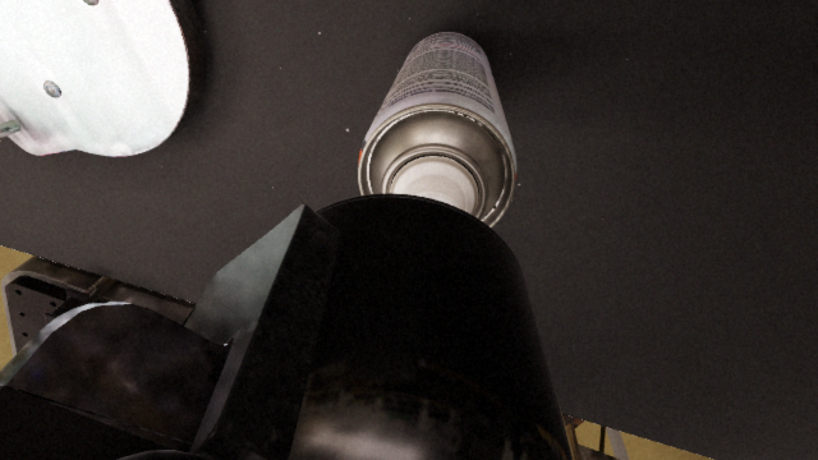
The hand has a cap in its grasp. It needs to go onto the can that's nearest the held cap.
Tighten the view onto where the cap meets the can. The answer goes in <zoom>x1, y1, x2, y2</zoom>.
<zoom>210, 10, 660, 460</zoom>
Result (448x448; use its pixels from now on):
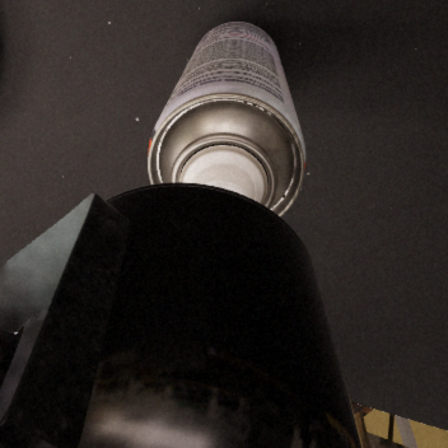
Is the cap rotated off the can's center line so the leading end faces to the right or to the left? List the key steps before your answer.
Leading end at [184, 297]
30 mm back along its center line: [170, 441]
If it were straight, that would be at [158, 441]
The difference has a component of 11.8 px to the right
At about 6.92 px/mm, that's 11.8 / 6.92 = 1.7 mm
Its back end leans asin(1.7 / 30) = 3° that way, so its leading end points to the left
So: Left
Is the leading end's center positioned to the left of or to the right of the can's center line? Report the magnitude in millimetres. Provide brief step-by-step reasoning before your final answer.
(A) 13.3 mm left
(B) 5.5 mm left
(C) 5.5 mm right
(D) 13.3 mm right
Leading end at [184, 297], can at [220, 210]
Gap along the axis ≈ 35.3 mm
Pushed straight on, it lands at [200, 207]
Its miss has a component of 20.0 px to the left
Scale that way ≈ 3.64 px/mm
Offset = 20.0 / 3.64 = 5.5 mm
So: B
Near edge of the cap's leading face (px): [198, 182]
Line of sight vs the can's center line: 32 degrees
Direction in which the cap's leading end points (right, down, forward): [0.04, -0.54, 0.84]
